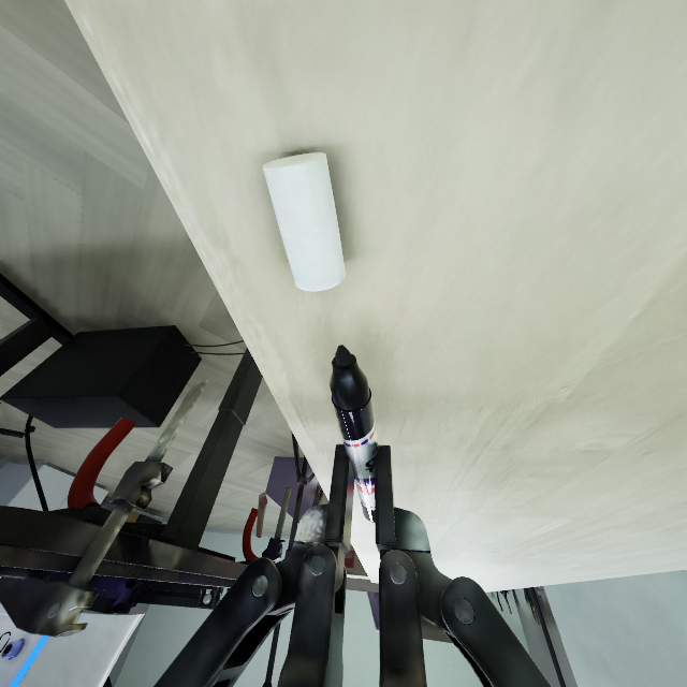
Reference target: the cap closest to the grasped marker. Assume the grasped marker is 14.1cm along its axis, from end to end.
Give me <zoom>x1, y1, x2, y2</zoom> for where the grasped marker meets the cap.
<zoom>230, 190, 430, 390</zoom>
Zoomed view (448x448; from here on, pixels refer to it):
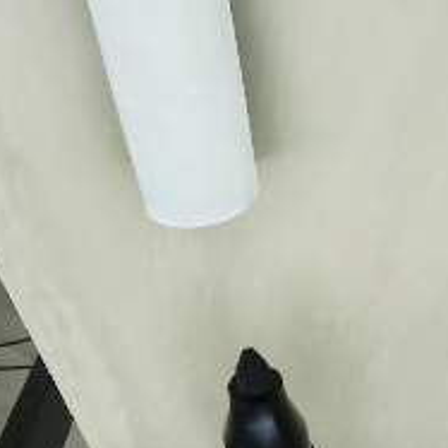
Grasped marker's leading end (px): [248, 349]
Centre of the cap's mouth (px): [202, 195]
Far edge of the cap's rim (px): [197, 171]
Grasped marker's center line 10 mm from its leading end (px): [258, 401]
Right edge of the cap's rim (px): [256, 184]
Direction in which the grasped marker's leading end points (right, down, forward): [-0.15, -0.77, -0.62]
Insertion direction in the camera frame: [-0.13, -0.71, -0.69]
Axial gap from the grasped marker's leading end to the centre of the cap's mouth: 18.4 mm
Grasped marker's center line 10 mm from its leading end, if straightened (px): [257, 397]
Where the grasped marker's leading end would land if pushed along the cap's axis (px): [225, 234]
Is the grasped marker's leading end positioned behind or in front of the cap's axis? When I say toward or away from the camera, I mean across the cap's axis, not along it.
In front
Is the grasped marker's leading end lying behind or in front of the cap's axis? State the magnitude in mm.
9.9 mm in front
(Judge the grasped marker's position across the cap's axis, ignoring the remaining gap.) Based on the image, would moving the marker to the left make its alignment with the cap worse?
No
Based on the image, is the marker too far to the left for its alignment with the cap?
No
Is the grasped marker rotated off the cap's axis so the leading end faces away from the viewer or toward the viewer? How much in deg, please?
5° away
